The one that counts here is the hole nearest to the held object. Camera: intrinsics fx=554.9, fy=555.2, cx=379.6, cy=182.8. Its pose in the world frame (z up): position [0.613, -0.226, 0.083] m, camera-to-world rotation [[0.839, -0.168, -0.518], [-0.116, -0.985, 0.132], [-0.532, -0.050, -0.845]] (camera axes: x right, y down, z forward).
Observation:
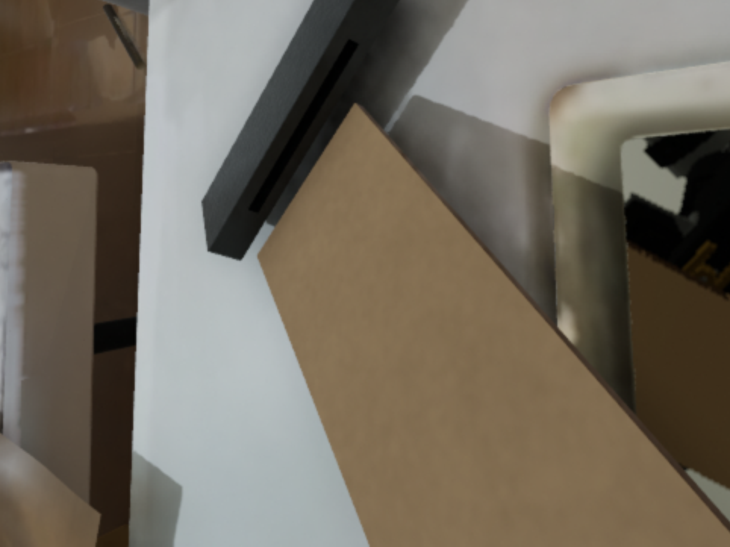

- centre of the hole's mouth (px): (300, 130)
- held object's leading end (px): (307, 183)
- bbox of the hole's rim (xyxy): [247, 38, 359, 213]
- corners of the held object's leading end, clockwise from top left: (354, 102), (362, 106), (264, 257), (256, 255)
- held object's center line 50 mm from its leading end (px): (368, 289)
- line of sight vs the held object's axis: 38.6 degrees
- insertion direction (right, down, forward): [-0.32, -0.50, 0.80]
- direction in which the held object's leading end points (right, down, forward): [-0.41, -0.54, 0.74]
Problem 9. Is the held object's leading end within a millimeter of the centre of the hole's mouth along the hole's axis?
yes
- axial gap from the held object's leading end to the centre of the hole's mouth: 0.0007 m
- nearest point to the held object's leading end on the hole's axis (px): (301, 131)
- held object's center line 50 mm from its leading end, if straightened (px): (350, 284)
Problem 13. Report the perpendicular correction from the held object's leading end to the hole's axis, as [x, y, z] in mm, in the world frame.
[7.5, 14.3, 9.6]
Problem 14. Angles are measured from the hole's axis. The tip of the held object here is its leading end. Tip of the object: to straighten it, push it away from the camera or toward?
Away
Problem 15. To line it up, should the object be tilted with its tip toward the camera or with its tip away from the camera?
Tilt it 5.3° with its tip away from the camera.
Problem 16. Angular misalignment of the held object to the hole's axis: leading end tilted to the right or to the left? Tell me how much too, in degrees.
left, 4.0 degrees
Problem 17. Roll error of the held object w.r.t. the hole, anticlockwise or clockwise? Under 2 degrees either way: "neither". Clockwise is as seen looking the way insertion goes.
neither
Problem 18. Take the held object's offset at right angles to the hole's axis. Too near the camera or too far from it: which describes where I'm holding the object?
Too far from it.
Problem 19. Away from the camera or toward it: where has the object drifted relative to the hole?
Away from it
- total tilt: 6.7 degrees
